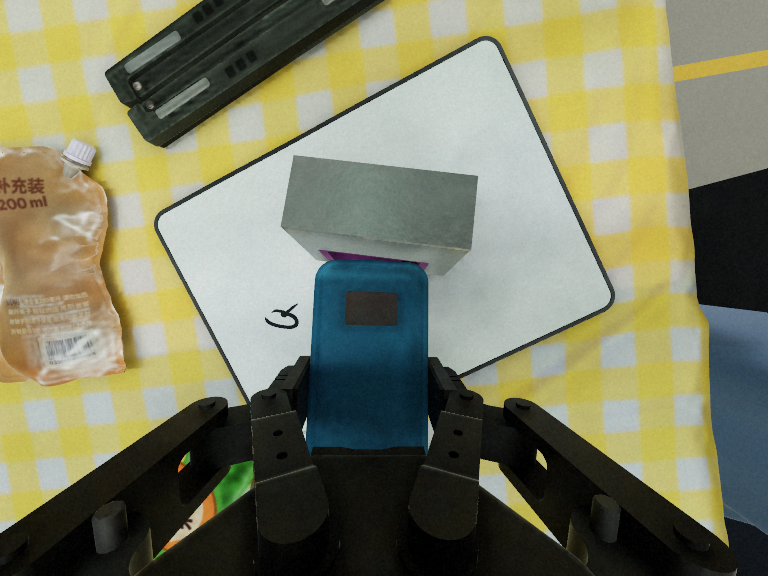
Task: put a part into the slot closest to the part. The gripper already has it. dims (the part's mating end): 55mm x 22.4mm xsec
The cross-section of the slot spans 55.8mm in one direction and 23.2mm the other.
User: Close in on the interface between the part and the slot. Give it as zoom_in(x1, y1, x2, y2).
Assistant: zoom_in(250, 110, 620, 480)
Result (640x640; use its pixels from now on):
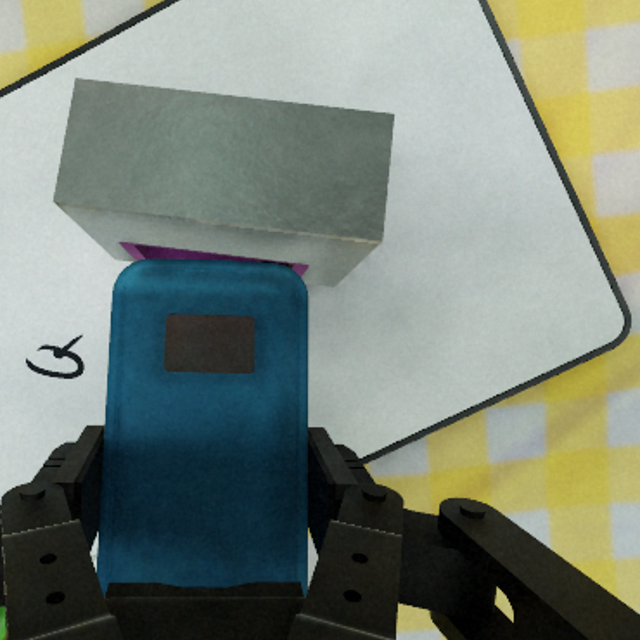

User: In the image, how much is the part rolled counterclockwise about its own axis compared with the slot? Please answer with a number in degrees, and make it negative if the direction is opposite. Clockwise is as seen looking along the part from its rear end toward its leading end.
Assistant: -4

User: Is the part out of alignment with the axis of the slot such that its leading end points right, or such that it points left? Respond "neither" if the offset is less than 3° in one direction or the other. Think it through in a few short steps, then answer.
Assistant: Leading end at (212, 266)
50 mm back along its center line: (206, 437)
If it were straight, that would be at (188, 435)
The difference has a component of 18.1 px right
At about 3.48 px/mm, that's 18.1 / 3.48 = 5.2 mm
Its rear end leans asin(5.2 / 50) = 6° that way, so its leading end points left
Final answer: left

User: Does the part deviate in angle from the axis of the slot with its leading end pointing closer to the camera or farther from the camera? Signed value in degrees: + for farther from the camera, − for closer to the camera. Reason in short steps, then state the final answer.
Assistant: If it were straight, the part would be seen about 78° from end-on
It's seen about 78° from end-on
Its rear end leans 78 - 78 = 0°
Final answer: 0

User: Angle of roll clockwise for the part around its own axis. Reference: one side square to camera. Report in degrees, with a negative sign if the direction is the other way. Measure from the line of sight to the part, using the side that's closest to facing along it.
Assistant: 0
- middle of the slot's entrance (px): (214, 261)
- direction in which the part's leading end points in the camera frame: [0.02, -0.99, 0.14]
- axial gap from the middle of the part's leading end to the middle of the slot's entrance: 8.8 mm
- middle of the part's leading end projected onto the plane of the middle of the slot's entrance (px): (215, 238)
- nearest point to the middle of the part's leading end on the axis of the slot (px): (211, 285)
